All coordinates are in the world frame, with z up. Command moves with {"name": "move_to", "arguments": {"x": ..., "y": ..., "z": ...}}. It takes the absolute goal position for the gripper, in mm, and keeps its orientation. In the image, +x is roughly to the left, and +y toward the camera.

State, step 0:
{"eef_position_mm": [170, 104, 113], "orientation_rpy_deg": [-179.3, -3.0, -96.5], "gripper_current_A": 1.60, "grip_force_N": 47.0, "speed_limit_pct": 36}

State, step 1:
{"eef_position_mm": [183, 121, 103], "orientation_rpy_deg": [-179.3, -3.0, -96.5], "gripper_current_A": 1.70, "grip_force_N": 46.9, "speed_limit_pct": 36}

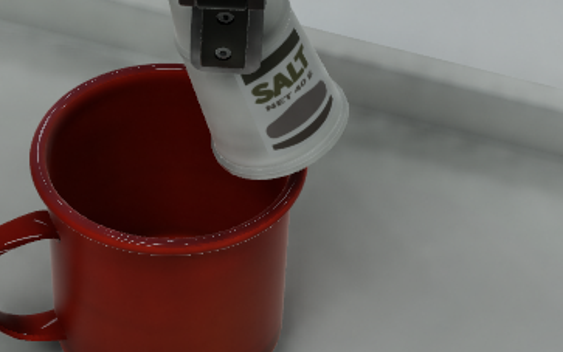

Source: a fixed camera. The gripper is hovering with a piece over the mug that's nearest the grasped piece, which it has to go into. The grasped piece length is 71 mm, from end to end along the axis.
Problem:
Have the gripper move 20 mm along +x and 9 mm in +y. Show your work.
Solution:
Now at [183, 121, 103]
Move by [20, 9, 0]
x: 183 + 20 = 203
y: 121 + 9 = 130
z: 103 + 0 = 103
Answer: {"name": "move_to", "arguments": {"x": 203, "y": 130, "z": 103}}
